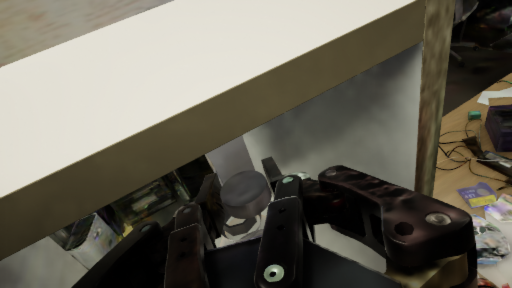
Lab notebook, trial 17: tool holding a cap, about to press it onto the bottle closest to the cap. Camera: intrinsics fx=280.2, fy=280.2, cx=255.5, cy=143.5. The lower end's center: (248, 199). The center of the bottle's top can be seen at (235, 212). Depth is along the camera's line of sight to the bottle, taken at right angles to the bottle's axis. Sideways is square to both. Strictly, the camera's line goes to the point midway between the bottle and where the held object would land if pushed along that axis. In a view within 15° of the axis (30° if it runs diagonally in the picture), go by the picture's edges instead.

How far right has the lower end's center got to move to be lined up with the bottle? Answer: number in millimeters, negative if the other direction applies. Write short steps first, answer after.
Lower end at (248, 199), bottle at (235, 212)
Gap along the axis ≈ 6.1 mm
Pushed straight on, it lands at (251, 206)
Its miss has a component of 16.7 px right
Scale that way ≈ 1.69 px/mm
Offset = 16.7 / 1.69 = 9.9 mm
Answer: -9.9
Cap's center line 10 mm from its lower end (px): (243, 188)
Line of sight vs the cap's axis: 46°
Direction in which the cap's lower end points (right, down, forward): [0.29, 0.78, 0.56]
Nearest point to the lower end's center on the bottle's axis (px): (232, 205)
